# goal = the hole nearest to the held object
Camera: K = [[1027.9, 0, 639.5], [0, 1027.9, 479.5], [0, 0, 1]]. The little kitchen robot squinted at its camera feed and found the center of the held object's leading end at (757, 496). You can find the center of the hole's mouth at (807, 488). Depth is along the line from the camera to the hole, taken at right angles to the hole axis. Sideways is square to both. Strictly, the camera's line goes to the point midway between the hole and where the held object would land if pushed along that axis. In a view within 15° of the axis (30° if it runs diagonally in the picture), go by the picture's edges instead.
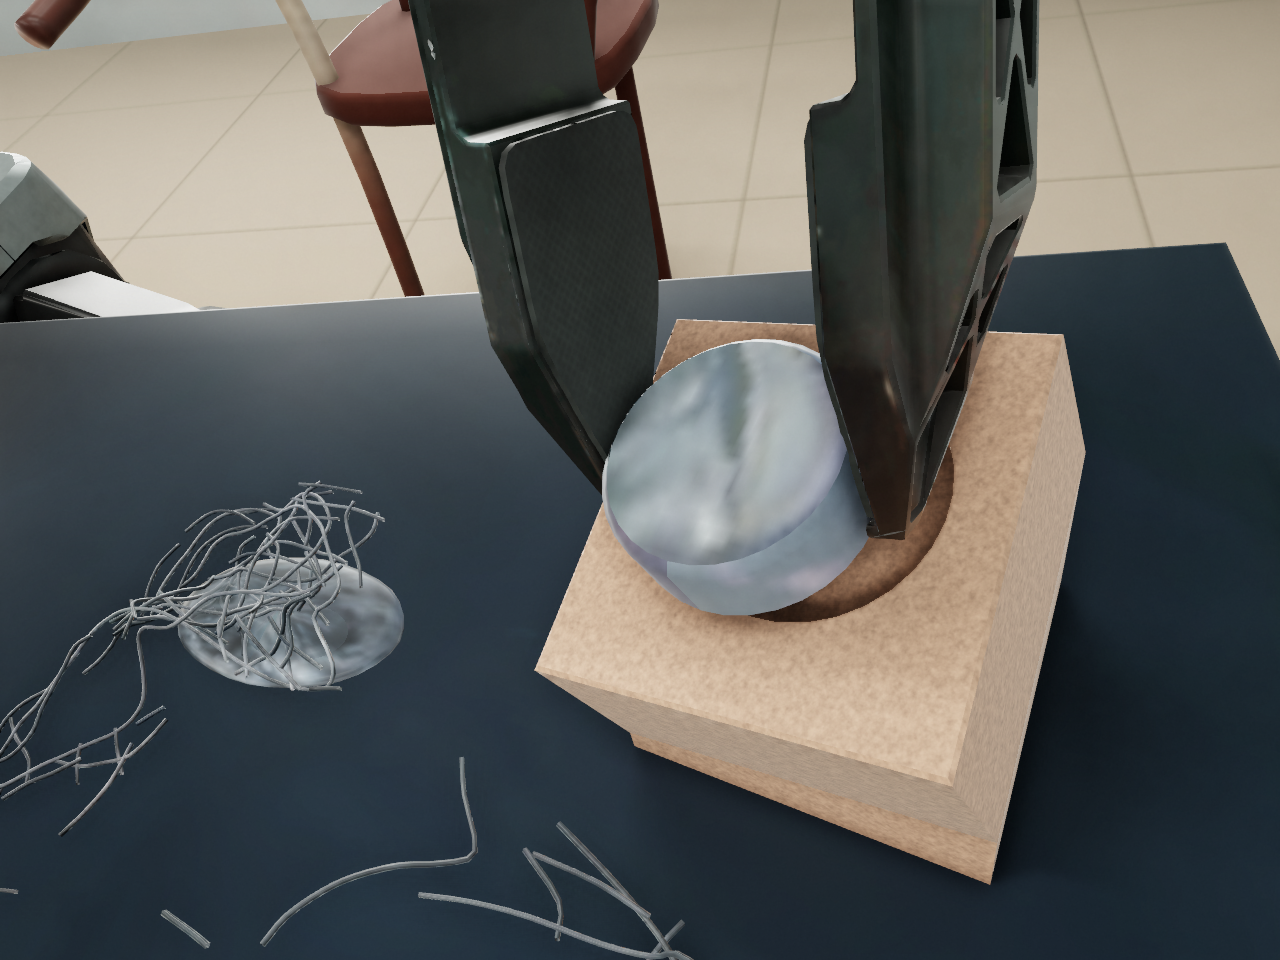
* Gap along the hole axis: 3.3 mm
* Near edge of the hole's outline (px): (883, 595)
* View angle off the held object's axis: 36 deg

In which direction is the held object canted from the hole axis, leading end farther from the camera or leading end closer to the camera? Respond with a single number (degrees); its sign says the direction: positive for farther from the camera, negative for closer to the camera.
-1
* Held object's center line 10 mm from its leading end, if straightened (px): (731, 461)
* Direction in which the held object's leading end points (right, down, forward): [0.43, 0.49, 0.76]
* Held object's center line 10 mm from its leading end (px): (731, 460)
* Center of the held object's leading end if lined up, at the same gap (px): (800, 477)
